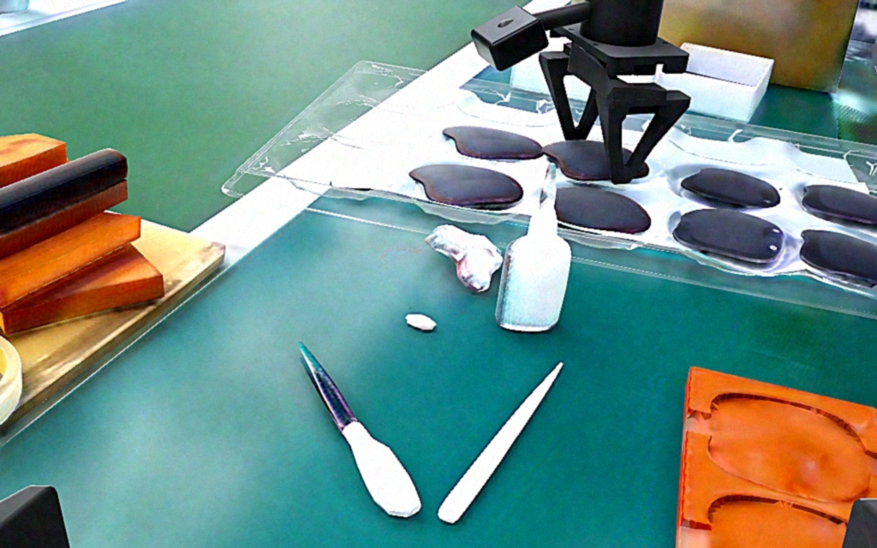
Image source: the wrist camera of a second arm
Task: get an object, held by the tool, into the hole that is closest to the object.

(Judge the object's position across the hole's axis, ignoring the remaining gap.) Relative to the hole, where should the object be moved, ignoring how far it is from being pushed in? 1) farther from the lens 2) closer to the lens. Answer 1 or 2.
1
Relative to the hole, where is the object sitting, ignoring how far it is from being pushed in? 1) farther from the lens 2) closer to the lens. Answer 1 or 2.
2
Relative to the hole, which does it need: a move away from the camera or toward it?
away
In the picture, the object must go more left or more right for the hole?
More right
